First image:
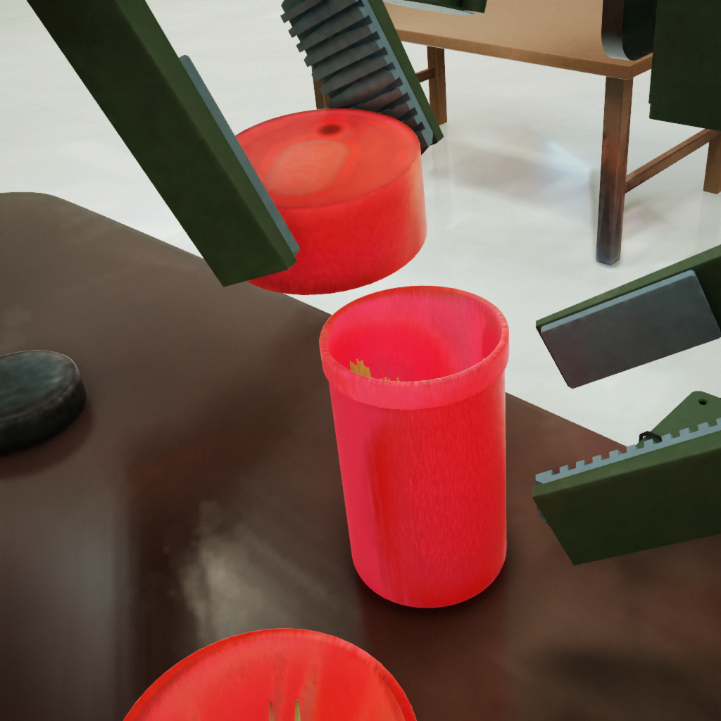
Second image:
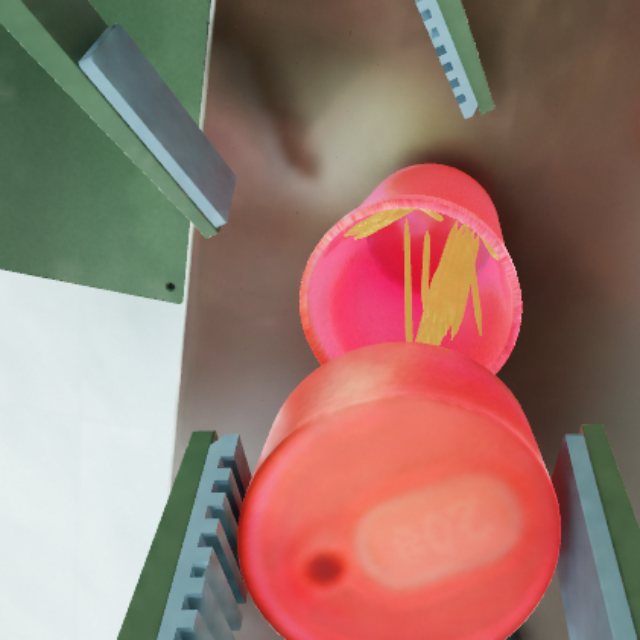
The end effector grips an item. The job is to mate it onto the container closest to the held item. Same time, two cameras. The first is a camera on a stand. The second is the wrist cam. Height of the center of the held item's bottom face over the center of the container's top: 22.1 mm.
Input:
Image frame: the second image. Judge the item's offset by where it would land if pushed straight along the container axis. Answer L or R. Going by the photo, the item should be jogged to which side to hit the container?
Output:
L
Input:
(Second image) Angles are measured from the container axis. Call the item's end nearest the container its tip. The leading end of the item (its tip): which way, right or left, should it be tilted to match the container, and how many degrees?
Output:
Right, 5.1°
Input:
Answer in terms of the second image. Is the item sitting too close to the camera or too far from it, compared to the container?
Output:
Too far
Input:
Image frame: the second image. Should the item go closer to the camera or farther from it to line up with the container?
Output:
Closer
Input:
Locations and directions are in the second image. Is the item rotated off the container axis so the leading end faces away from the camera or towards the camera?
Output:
away
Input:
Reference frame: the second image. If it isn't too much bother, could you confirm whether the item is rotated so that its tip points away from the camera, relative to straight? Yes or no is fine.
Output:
Yes
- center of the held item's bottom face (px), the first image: (325, 234)
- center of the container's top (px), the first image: (413, 330)
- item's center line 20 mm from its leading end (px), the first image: (315, 163)
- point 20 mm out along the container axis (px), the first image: (408, 259)
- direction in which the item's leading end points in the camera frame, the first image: [0.10, 0.76, 0.64]
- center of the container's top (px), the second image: (410, 310)
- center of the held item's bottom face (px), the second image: (402, 468)
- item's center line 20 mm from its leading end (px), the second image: (402, 536)
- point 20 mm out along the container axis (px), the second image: (400, 347)
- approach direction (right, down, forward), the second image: [0.03, -0.29, 0.96]
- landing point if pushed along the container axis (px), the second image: (412, 411)
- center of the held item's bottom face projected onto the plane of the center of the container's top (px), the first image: (335, 310)
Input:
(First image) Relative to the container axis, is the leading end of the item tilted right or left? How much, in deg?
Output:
right, 0.8°
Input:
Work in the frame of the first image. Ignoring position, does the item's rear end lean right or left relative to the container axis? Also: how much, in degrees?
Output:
left, 0.8°
